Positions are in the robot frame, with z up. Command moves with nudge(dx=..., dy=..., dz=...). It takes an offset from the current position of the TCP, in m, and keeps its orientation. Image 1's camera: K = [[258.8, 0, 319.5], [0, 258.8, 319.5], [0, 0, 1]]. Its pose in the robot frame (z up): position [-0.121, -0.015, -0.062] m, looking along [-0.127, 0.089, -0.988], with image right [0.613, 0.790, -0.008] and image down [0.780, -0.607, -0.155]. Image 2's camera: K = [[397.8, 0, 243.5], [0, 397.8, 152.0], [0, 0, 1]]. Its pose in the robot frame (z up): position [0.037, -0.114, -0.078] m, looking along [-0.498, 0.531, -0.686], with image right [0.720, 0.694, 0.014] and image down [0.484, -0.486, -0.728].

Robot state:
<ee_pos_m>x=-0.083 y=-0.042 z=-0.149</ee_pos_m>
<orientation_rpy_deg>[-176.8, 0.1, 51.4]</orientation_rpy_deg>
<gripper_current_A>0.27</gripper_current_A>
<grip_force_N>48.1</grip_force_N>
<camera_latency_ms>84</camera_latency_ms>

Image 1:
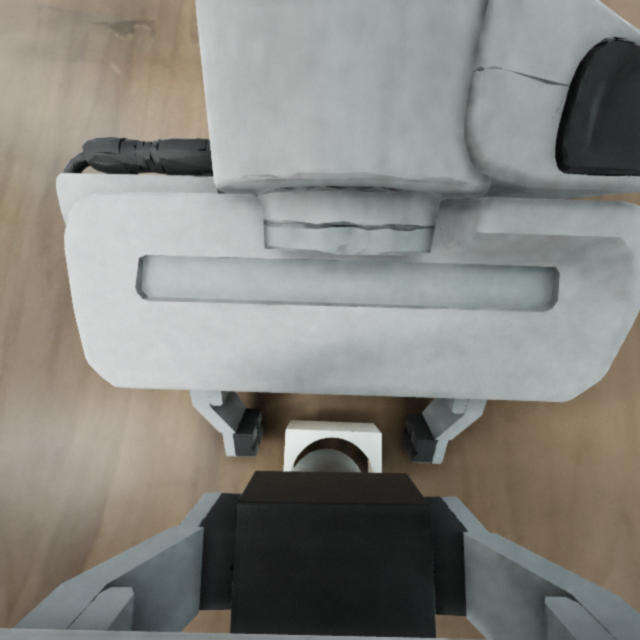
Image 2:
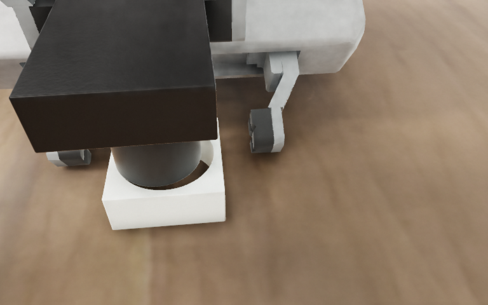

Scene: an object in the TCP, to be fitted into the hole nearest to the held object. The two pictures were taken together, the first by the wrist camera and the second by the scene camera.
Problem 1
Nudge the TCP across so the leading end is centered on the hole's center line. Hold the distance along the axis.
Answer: nudge(dx=0.000, dy=0.003, dz=0.000)
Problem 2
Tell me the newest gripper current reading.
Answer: 0.27 A
